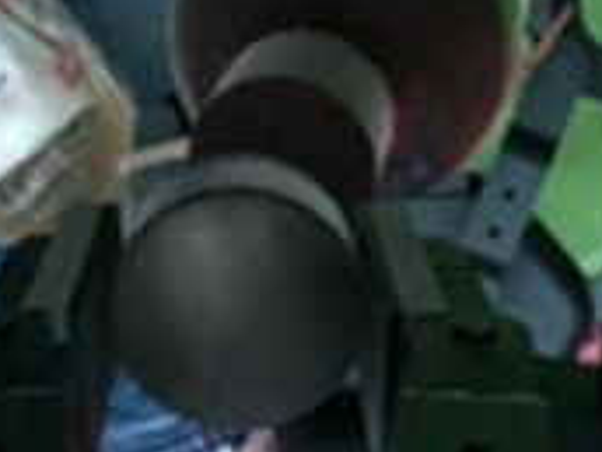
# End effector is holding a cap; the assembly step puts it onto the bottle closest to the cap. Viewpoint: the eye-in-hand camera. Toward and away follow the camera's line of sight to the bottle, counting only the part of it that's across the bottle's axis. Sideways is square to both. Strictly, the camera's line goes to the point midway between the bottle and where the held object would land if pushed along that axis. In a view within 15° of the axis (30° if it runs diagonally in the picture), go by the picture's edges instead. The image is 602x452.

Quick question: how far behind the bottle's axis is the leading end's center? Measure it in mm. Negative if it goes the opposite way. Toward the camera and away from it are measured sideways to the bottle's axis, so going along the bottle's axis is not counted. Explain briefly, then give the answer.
Leading end at [238, 266], bottle at [280, 166]
Gap along the axis ≈ 10.5 mm
Pushed straight on, it lands at [255, 230]
Its miss has a component of 68.4 px away from the viewer
Scale that way ≈ 5.91 px/mm
Offset = 68.4 / 5.91 = 11.6 mm
=> 11.6
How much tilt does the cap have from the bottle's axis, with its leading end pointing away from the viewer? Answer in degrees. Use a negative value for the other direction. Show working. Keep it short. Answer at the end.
Leading end at [238, 266]
20 mm back along its center line: [237, 309]
If it were straight, that would be at [198, 344]
The difference has a component of 42.6 px toward the viewer
At about 6.35 px/mm, that's 42.6 / 6.35 = 6.7 mm
Its tail end leans asin(6.7 / 20) = 20° that way, so its leading end points away from the viewer
=> 20
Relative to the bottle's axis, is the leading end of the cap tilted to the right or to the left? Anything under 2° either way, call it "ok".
left
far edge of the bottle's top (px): [243, 240]
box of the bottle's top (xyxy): [188, 75, 376, 251]
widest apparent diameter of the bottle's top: 192 px
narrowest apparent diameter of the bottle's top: 168 px
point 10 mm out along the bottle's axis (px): [264, 198]
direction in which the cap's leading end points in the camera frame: [-0.02, -0.06, 1.00]
